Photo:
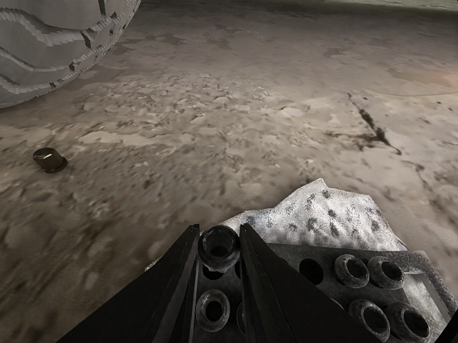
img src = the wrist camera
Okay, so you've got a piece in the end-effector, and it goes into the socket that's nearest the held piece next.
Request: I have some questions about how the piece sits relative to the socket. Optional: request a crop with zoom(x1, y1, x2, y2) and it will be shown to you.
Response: zoom(150, 210, 250, 310)
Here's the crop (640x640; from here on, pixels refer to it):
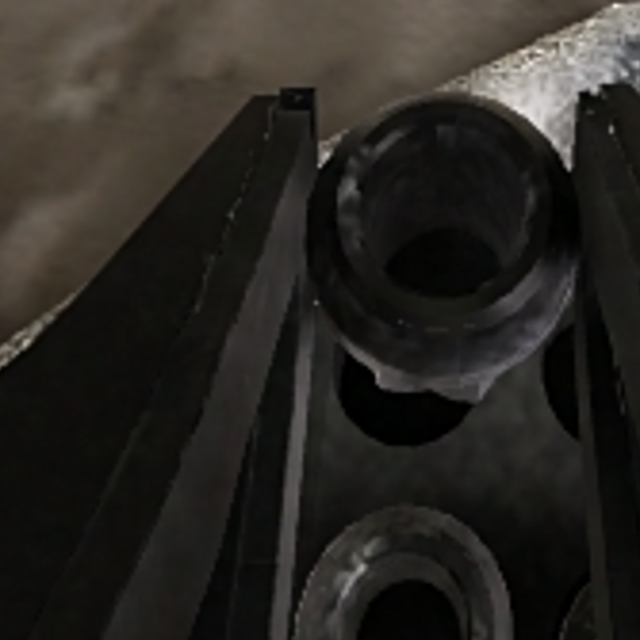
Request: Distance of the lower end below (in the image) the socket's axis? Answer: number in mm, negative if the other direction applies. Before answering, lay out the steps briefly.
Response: Lower end at (442, 306), socket at (409, 359)
Gap along the axis ≈ 39.0 mm
Pushed straight in, it lands at (440, 399)
Its miss has a component of 39.0 px toward the bottom of the picture
Scale that way ≈ 9.26 px/mm
Offset = 39.0 / 9.26 = 4.2 mm
So: 4.2
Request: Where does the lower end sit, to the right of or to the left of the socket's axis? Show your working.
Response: Lower end at (442, 306), socket at (409, 359)
Gap along the axis ≈ 39.0 mm
Pushed straight in, it lands at (440, 399)
Its miss has a component of 32.9 px right
Scale that way ≈ 8.37 px/mm
Offset = 32.9 / 8.37 = 3.9 mm
So: right
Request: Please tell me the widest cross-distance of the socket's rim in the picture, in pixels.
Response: 168 px
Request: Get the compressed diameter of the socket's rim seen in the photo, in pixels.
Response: 152 px
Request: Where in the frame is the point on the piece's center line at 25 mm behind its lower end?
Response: (444, 217)
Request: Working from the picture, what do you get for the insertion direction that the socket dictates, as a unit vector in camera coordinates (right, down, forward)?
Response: [-0.05, 0.65, 0.76]
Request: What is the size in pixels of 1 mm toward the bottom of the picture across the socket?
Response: 9.1
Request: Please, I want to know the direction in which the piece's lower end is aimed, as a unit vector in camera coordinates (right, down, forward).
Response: [-0.05, 0.64, 0.76]
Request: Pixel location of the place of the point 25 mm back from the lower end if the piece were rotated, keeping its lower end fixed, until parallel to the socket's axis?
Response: (443, 215)
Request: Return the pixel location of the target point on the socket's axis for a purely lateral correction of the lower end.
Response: (402, 259)
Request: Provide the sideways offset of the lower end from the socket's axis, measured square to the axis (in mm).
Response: 5.8 mm
